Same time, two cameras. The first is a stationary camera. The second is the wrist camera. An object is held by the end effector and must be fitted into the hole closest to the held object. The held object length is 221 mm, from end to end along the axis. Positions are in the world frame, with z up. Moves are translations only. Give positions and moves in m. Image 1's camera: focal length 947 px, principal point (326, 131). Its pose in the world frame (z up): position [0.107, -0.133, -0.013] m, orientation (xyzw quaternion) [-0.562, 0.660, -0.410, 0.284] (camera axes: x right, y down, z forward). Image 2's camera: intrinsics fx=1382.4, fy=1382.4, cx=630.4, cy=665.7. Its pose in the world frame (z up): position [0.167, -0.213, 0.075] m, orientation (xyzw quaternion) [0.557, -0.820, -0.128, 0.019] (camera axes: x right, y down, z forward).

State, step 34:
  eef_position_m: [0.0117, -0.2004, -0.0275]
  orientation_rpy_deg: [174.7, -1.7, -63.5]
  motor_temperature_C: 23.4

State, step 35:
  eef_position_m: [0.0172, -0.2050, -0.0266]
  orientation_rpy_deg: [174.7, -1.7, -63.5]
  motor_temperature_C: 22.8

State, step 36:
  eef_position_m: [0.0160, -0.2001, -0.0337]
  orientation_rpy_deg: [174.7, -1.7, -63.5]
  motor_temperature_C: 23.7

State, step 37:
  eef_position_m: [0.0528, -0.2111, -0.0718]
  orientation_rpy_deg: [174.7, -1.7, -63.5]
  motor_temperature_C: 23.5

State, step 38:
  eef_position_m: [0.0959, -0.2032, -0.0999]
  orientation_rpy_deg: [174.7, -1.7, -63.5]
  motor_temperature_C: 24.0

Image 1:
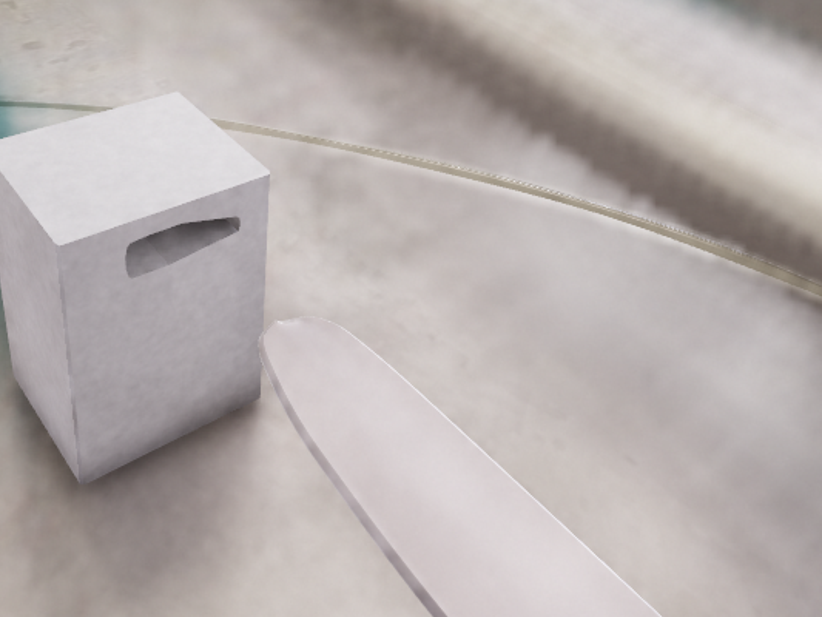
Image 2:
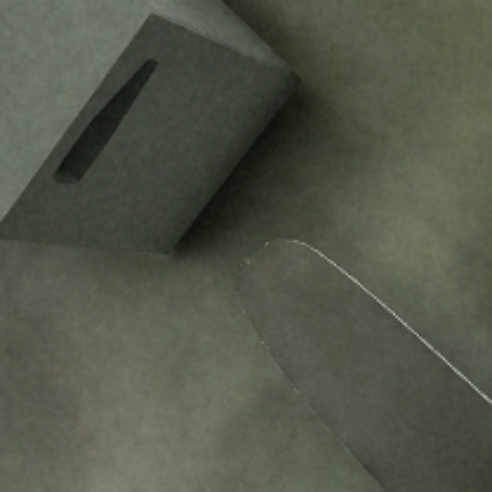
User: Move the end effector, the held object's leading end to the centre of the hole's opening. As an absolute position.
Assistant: [0.1180, -0.1928, -0.1022]
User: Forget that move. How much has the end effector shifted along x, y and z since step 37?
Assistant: [0.0431, 0.0079, -0.0281]
